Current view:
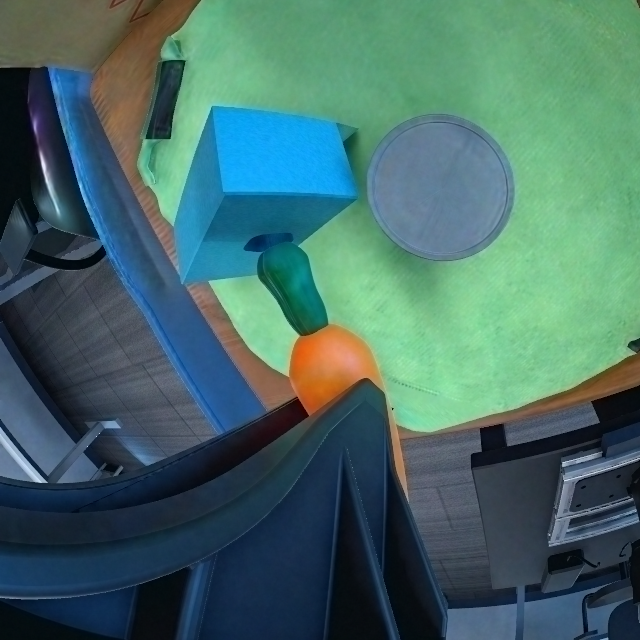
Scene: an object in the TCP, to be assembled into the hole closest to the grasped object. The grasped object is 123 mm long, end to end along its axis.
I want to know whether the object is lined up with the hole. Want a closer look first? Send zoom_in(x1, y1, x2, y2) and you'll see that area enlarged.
zoom_in(120, 200, 470, 550)
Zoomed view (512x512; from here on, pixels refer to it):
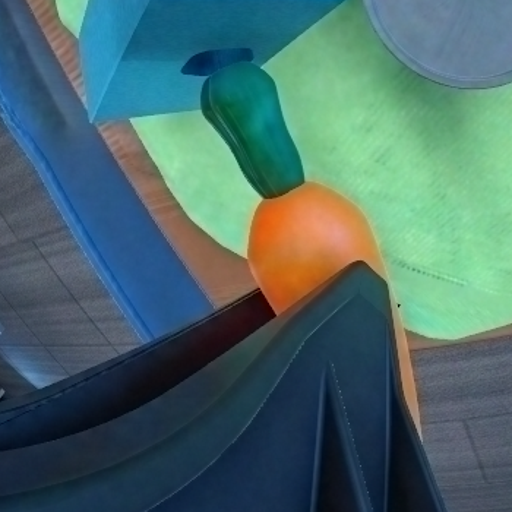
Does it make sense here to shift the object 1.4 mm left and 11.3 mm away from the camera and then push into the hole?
Not yet. Tilt the object's back end 13° left and 10° towards the camera, pivoting on its leading end. Then make that move, and slide it straight in.
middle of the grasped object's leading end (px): [224, 68]
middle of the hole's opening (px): [217, 62]
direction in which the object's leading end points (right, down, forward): [-0.42, -0.90, -0.12]
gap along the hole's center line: 5.7 mm
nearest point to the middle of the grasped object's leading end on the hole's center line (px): [222, 83]
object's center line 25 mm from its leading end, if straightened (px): [248, 178]
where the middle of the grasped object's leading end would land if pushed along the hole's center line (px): [219, 45]
